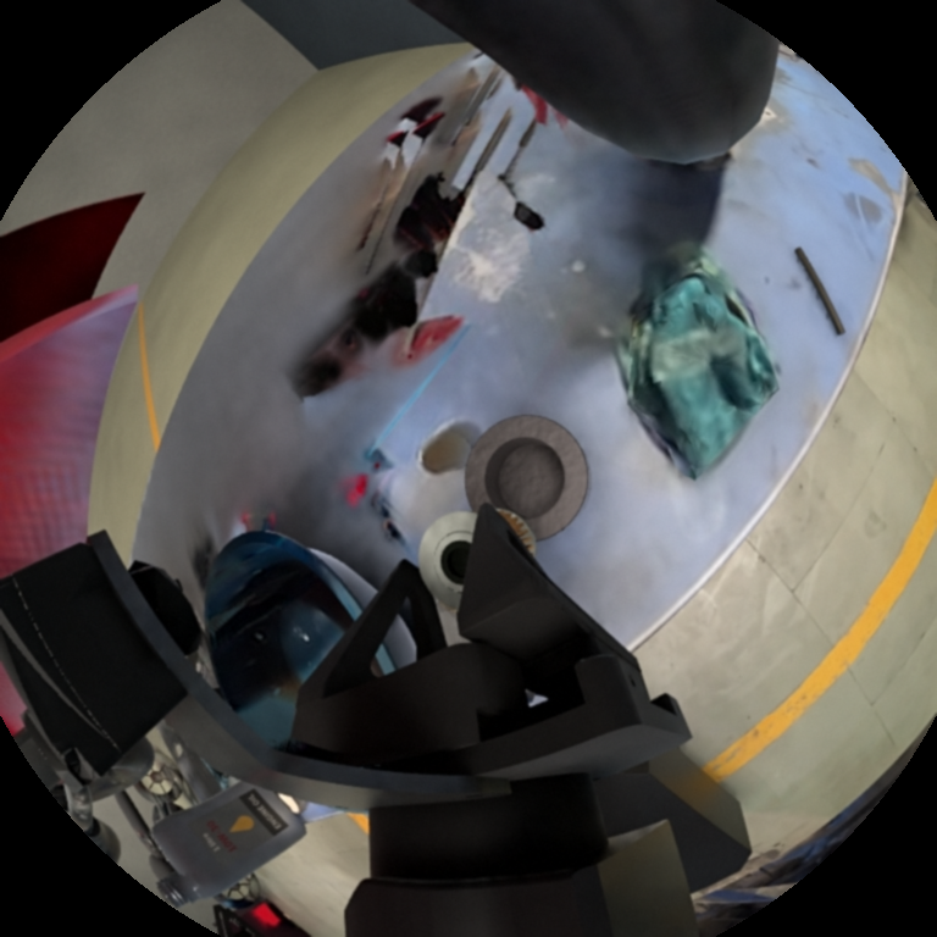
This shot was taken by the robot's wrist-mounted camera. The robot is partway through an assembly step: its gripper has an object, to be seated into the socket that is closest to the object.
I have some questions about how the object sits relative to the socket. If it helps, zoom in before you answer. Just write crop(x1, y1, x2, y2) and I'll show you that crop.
crop(380, 320, 690, 630)
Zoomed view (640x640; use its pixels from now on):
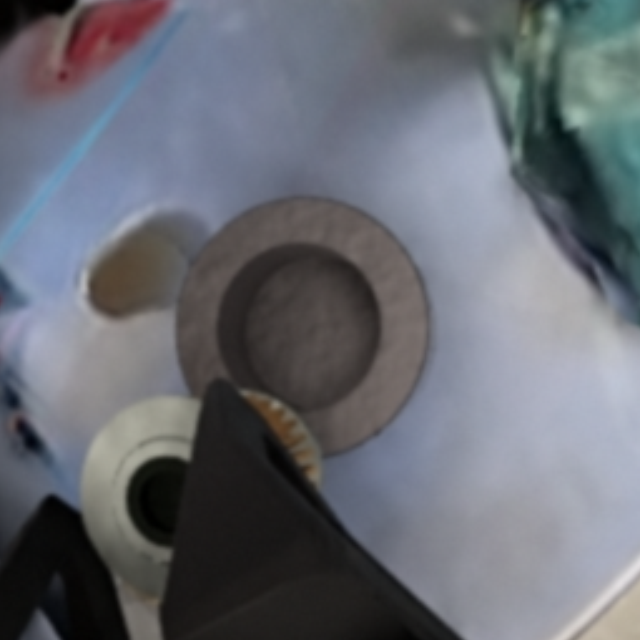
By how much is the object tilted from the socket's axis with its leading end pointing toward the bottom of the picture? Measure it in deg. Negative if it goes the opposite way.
0
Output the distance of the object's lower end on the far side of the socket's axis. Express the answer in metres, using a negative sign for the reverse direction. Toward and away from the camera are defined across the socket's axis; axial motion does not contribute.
+0.0182
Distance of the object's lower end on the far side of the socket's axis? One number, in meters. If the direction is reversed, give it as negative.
+0.0182
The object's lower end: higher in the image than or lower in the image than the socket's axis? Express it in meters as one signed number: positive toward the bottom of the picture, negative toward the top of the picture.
+0.0357
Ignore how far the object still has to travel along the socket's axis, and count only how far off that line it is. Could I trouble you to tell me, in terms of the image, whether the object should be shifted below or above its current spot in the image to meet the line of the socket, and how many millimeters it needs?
Above, 35.7 mm
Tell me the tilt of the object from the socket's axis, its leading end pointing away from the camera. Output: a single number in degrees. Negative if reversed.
+1
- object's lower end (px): (243, 472)
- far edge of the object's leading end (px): (167, 477)
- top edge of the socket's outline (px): (285, 243)
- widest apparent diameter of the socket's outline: 171 px
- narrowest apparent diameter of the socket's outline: 163 px
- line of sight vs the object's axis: 19°
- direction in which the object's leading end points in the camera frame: [0.38, 0.08, 0.92]
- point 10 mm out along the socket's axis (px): (286, 324)
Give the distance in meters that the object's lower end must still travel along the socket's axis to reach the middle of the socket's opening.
Can't tell exactly from nearly end-on: probably 0.0000 to 0.0140 m. A side view would help.
